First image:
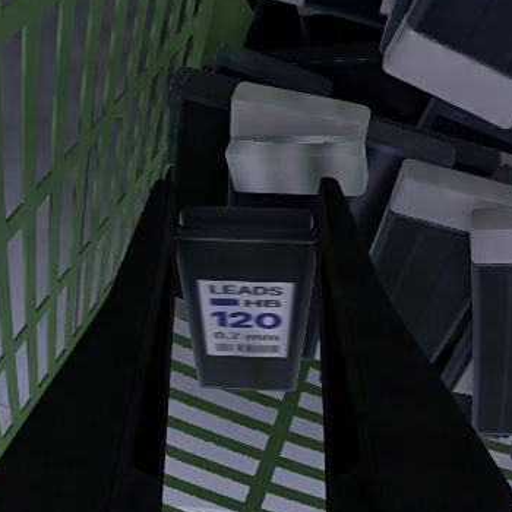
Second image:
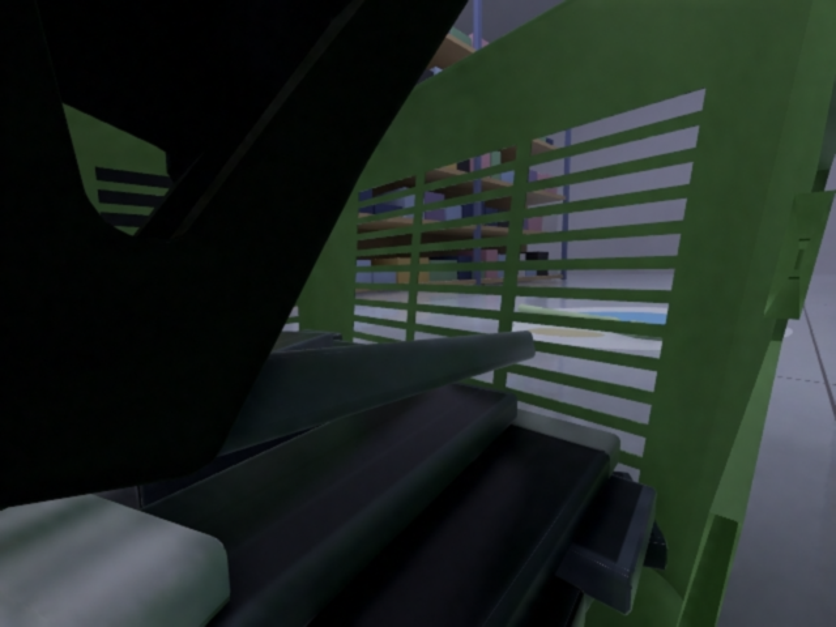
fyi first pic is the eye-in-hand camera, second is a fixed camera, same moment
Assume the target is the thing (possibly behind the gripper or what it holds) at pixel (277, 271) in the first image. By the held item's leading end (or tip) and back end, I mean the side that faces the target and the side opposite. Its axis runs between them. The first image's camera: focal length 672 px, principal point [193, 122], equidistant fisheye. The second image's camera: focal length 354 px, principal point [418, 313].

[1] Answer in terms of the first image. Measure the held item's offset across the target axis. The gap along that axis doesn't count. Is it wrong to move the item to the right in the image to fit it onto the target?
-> No
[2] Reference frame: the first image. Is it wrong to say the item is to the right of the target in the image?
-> Yes
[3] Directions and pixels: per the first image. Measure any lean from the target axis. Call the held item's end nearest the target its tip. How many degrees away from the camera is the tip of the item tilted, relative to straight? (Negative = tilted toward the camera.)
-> -5°
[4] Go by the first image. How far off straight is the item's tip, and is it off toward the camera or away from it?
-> 5°, toward the camera
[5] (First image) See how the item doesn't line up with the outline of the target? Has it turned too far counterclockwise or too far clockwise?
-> counterclockwise
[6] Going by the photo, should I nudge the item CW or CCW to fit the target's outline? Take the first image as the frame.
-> Nudge it 2° CW.
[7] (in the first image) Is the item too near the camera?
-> No
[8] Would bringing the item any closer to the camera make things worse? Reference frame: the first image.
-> No
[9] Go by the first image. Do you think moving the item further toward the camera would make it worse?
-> No
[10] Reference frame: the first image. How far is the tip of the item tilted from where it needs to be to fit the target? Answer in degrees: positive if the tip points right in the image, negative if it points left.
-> -14°
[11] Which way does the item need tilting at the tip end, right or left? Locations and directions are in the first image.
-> Right
